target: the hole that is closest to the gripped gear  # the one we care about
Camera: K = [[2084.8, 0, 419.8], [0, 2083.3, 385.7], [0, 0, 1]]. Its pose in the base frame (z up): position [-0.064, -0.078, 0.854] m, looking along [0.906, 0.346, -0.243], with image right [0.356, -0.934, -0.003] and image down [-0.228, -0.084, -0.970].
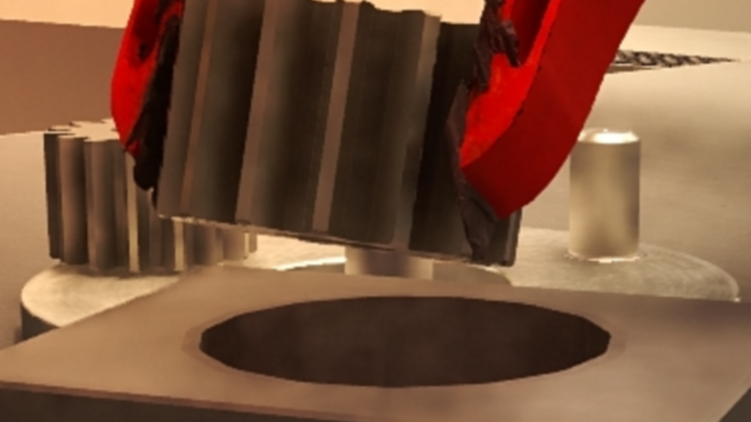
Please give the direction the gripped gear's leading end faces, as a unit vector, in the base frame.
[-0.24, 0.06, -0.97]
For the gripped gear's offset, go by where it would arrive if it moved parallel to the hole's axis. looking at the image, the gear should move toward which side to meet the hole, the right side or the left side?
the right side
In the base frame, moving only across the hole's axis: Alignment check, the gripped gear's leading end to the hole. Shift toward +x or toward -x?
-x
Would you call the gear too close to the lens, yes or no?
No
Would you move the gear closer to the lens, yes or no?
Yes
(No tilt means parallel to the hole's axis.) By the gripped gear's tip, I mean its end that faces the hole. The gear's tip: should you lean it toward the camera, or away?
away
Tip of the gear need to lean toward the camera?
No
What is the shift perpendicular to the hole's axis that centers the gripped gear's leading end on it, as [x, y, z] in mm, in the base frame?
[-3.8, -10.3, 0.0]
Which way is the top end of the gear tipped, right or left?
It's tipped right.
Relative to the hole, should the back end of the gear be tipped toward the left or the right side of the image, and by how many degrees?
Toward the left side, 9 degrees
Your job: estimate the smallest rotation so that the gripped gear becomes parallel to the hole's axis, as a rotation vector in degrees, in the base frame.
[-4, -14, 0]
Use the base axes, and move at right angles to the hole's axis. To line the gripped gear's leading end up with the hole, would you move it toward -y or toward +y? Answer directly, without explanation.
-y
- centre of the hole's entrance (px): x=404, y=337
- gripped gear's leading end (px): x=334, y=241
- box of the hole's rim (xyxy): [200, 296, 608, 386]
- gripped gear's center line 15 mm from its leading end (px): x=352, y=114
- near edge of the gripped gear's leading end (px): x=337, y=237
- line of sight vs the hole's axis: 77°
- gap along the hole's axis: 9.8 mm
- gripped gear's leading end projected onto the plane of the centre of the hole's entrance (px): x=335, y=324
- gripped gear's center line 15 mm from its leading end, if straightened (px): x=332, y=113
